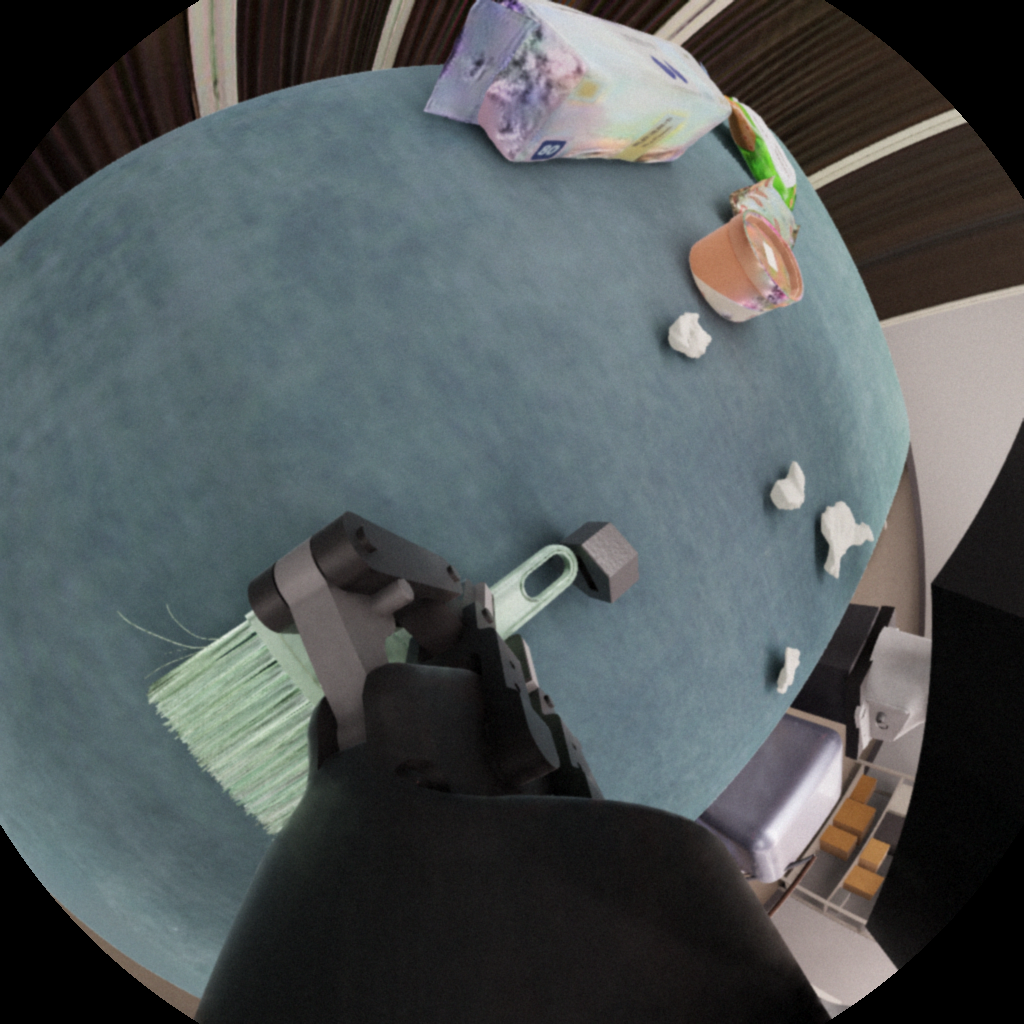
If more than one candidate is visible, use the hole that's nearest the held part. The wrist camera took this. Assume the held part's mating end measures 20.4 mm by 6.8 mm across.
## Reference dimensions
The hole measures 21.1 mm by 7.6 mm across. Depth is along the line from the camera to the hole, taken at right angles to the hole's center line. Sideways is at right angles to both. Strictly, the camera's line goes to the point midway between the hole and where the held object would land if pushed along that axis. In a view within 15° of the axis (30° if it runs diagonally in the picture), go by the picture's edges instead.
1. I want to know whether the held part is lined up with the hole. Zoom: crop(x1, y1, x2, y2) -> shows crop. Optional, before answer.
crop(480, 500, 660, 680)
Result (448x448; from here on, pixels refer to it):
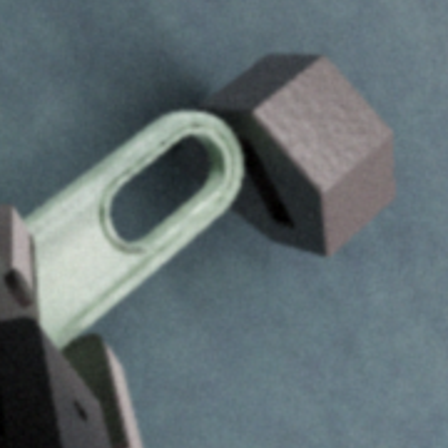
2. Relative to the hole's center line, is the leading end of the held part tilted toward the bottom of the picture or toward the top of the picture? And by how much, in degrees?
1° up
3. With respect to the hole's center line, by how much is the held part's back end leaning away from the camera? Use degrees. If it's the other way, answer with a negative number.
-1
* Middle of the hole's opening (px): (262, 182)
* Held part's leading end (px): (227, 134)
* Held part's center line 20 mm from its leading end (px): (148, 199)
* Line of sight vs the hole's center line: 67°
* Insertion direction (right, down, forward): [0.78, -0.53, 0.34]
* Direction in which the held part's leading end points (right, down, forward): [0.76, -0.54, 0.36]
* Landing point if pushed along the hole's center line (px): (234, 130)
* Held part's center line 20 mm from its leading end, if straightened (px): (145, 198)
